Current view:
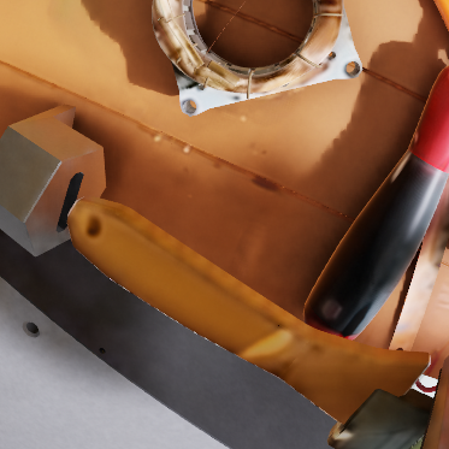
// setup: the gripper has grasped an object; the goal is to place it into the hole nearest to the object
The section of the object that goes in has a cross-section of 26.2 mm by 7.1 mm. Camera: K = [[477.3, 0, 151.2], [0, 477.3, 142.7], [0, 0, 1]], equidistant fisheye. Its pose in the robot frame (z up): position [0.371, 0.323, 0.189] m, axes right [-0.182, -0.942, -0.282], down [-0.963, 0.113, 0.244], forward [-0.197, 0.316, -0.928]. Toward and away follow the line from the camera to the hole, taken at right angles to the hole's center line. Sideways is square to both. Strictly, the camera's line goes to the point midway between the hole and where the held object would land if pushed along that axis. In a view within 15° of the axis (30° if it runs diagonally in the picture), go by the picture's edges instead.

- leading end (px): [71, 210]
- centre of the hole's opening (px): [69, 203]
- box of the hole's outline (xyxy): [56, 171, 83, 232]
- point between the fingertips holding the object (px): [425, 428]
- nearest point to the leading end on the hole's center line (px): [86, 215]
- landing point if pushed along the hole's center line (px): [53, 197]
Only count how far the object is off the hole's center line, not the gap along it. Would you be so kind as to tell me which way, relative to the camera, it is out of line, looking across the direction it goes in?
Toward the camera
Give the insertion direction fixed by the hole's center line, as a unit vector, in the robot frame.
[0.51, 0.83, -0.23]
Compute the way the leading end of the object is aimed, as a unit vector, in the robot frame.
[0.52, 0.82, -0.23]
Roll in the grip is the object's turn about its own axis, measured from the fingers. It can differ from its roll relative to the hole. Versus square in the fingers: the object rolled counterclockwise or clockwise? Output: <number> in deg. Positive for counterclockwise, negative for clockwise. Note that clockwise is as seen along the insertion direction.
+0.7
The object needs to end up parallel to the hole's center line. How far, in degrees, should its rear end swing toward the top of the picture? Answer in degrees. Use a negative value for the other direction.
+0.5
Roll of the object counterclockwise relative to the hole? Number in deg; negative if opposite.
+1.3
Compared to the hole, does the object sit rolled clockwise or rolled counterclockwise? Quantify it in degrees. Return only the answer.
1.3 degrees counterclockwise
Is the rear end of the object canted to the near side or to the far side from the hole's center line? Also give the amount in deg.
0.5 degrees to the far side
